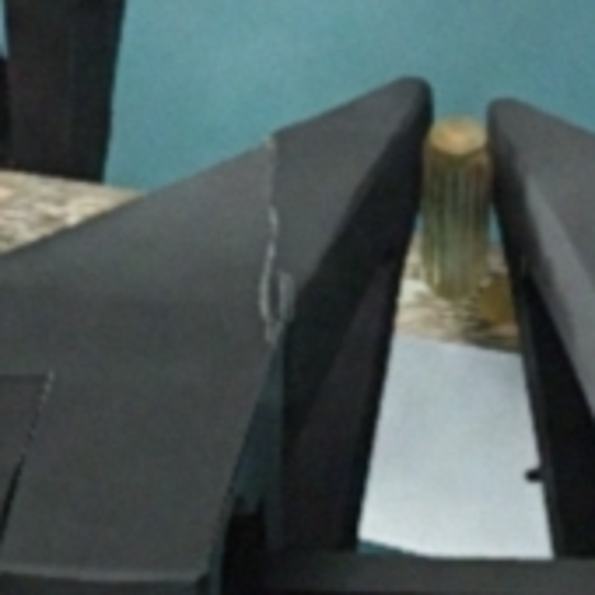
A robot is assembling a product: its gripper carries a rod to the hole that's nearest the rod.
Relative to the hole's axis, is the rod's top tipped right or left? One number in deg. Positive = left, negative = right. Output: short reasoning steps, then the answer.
Lower end at (453,283)
20 mm back along its center line: (457,164)
If it were straight, that would be at (408,164)
The difference has a component of 46.9 px right
At about 9.11 px/mm, that's 46.9 / 9.11 = 5.1 mm
Its top leans asin(5.1 / 20) = 15° that way, so its lower end points left
Final answer: -15

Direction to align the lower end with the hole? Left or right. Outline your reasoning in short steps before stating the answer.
Lower end at (453,283), hole at (511,297)
Gap along the axis ≈ 1.5 mm
Pushed straight in, it lands at (456,292)
Its miss has a component of 50.1 px left
Scale that way ≈ 8.48 px/mm
Offset = 50.1 / 8.48 = 5.9 mm
Final answer: Right

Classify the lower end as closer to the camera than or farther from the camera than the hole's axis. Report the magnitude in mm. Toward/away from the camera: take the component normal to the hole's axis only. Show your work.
Lower end at (453,283), hole at (511,297)
Gap along the axis ≈ 1.5 mm
Pushed straight in, it lands at (456,292)
Its miss has a component of 24.4 px farther from the camera
Scale that way ≈ 6.29 px/mm
Offset = 24.4 / 6.29 = 3.9 mm
Final answer: 3.9 mm farther

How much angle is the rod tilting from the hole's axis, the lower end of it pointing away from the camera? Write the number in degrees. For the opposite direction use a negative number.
6

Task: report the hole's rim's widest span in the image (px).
69

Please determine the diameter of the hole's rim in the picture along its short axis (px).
51

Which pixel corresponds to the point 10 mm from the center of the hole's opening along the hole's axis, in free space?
(491,240)

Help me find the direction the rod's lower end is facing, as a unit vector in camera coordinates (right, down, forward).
[-0.02, 0.76, 0.65]
